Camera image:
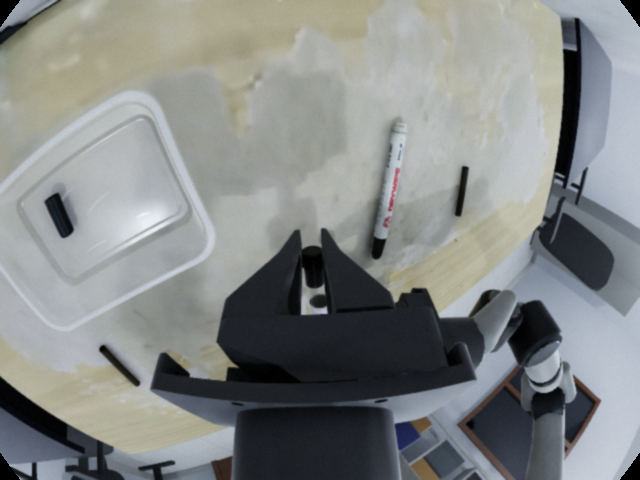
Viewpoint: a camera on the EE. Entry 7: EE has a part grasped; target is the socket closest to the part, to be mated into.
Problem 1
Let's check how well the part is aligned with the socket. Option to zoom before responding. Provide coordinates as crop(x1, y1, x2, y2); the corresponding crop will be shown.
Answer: crop(290, 240, 390, 340)
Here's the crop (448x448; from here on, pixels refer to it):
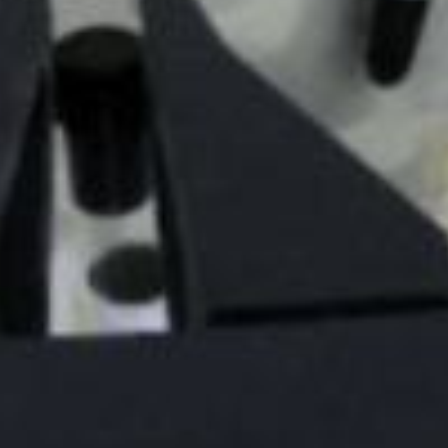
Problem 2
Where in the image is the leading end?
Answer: (111, 193)
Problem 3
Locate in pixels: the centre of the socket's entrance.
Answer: (134, 272)
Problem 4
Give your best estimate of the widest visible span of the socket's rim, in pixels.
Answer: 81 px
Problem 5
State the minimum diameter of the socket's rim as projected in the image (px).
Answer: 57 px
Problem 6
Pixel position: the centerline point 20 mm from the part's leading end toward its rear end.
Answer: (100, 72)
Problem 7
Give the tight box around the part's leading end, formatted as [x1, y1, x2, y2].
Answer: [70, 169, 153, 219]
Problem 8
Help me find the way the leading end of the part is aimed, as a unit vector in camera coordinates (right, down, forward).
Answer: [0.07, 0.88, 0.46]
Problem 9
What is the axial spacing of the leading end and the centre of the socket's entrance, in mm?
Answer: 16 mm
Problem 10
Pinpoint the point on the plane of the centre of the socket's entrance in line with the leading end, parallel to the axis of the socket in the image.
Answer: (120, 274)
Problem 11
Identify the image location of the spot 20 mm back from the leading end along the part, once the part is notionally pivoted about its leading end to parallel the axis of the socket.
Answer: (99, 80)
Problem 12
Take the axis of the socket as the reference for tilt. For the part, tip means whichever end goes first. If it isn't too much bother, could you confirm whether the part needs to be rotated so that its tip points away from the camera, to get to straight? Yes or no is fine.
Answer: Yes
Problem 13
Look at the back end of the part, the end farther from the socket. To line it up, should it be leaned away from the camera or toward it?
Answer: Toward it
